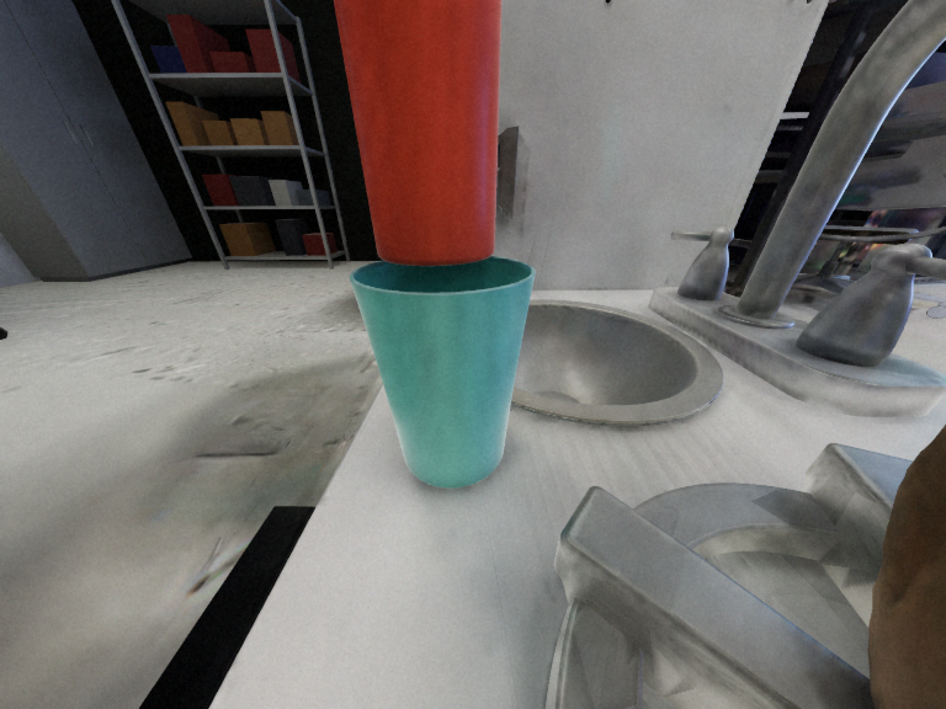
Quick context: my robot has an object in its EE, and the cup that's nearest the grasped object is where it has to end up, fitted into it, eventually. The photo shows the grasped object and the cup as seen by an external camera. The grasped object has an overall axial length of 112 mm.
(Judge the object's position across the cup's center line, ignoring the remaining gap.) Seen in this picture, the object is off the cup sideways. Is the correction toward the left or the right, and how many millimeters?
Toward the right, 1.8 mm
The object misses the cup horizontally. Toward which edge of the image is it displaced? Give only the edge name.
left
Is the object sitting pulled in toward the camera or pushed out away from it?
Pushed out away from the camera, 9.8 mm.
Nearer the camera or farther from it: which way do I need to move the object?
Nearer the camera.
